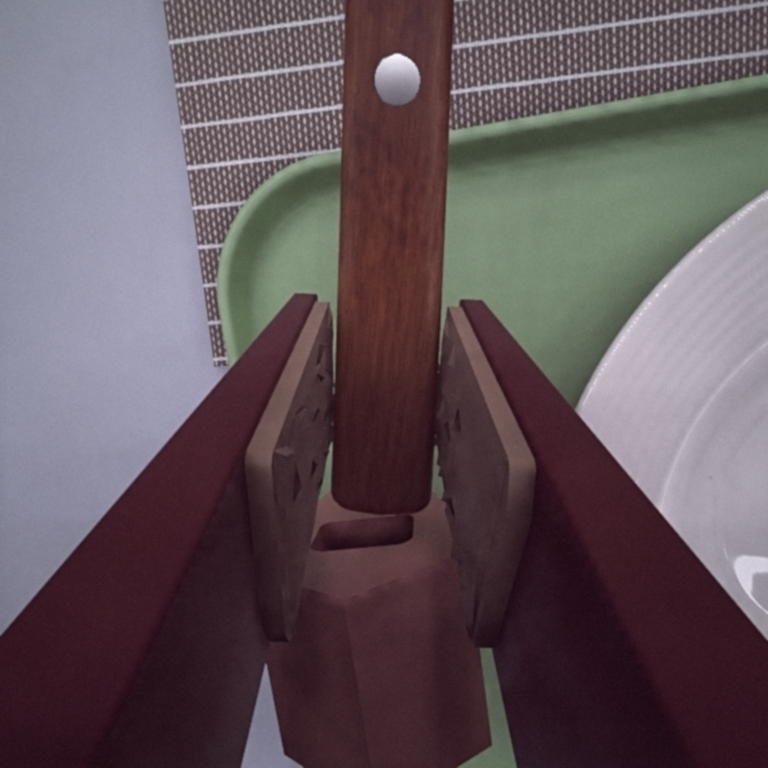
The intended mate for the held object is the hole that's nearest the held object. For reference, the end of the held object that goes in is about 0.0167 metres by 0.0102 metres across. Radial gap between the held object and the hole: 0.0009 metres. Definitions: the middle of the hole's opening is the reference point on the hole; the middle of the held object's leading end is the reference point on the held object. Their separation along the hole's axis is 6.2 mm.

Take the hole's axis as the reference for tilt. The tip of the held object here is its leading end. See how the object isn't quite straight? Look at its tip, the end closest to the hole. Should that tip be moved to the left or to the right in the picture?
Right
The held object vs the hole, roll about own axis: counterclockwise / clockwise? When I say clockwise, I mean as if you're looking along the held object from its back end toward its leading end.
Counterclockwise
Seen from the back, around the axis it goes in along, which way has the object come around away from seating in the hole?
Counterclockwise
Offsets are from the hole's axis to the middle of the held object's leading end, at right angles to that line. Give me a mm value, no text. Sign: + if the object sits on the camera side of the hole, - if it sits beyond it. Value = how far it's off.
4.5
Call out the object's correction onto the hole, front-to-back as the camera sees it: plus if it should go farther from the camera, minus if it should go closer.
+4.5 mm
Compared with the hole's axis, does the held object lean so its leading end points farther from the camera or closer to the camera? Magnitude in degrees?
8.1 degrees farther
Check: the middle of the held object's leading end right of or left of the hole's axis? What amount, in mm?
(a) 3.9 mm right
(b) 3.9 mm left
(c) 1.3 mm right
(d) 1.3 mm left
a
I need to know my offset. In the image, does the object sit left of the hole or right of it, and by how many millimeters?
Right of it, 3.9 mm
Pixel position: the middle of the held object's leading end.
(381, 505)
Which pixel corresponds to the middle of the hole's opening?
(363, 532)
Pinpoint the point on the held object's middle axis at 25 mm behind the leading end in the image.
(386, 363)
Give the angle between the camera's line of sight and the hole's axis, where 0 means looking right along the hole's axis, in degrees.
65.4
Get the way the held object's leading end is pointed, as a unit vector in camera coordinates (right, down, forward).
[-0.03, 0.97, 0.25]
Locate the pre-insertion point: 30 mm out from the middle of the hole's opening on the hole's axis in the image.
(338, 370)
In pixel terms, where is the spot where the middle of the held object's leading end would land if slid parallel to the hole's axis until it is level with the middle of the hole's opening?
(386, 539)
